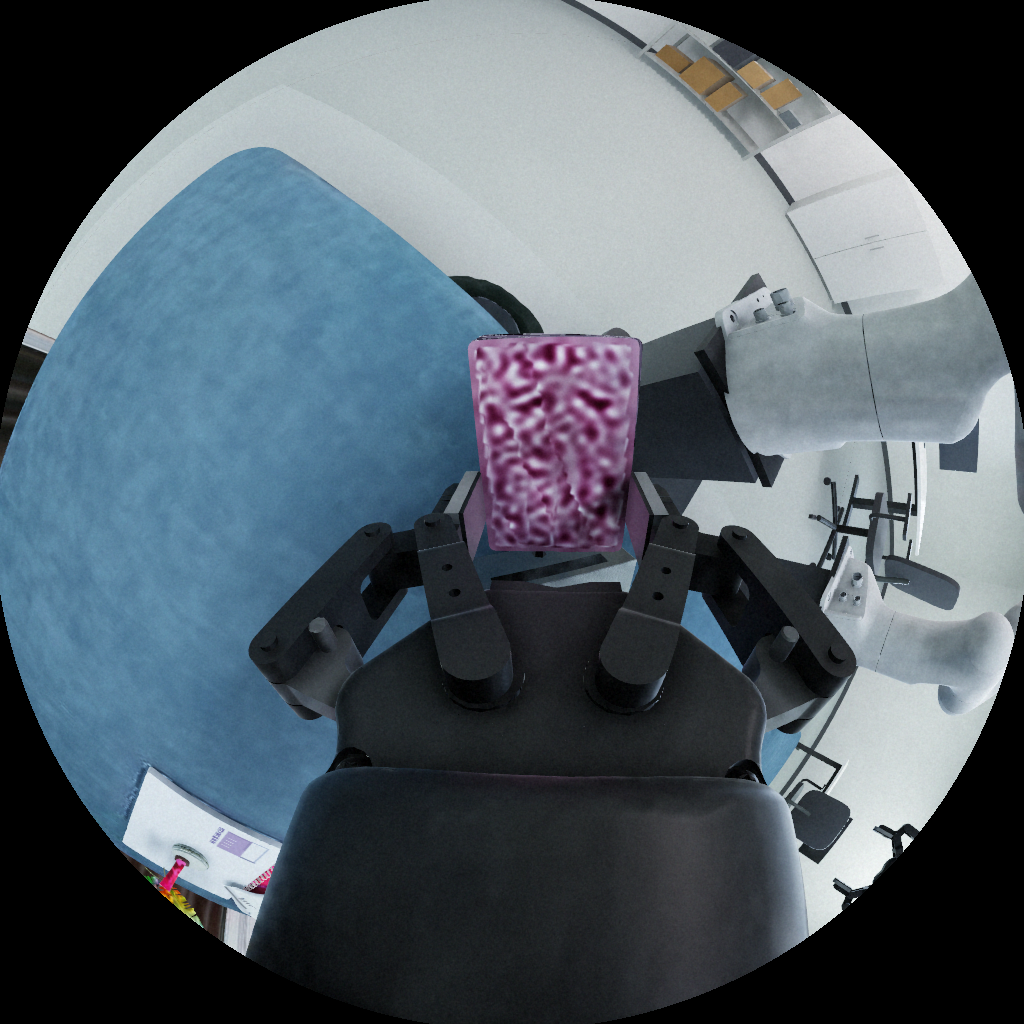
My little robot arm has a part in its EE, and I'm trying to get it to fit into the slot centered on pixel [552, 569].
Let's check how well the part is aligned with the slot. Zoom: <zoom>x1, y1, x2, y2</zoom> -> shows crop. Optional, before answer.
<zoom>300, 200, 780, 680</zoom>
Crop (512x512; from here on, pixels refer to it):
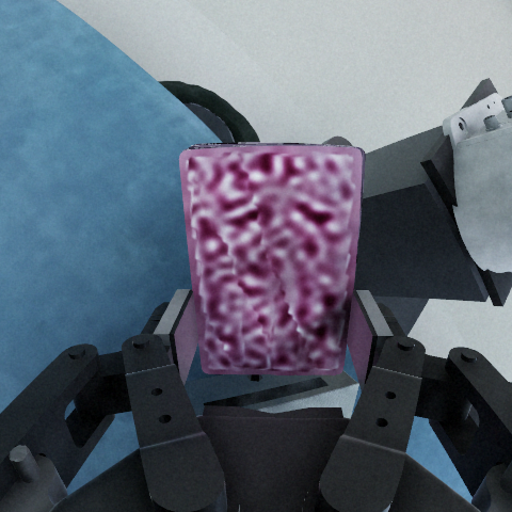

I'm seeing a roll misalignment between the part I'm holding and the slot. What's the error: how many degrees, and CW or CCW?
28° CW

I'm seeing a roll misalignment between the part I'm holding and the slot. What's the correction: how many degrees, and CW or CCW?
28° CCW

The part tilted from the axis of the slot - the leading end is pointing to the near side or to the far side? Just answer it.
Far side

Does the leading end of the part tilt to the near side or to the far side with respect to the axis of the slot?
Far side

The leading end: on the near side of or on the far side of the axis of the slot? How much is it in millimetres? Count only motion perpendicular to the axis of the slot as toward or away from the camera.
Near side, 5.5 mm

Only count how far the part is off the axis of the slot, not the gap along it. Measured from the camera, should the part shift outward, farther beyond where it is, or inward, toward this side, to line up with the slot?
Outward
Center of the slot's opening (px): (269, 394)
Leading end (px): (272, 371)
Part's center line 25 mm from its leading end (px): (273, 320)
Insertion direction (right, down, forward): [-0.03, 0.90, 0.44]
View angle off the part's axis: 52°
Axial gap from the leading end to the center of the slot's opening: 16.0 mm
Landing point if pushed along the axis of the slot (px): (268, 401)
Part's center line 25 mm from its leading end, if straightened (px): (277, 317)
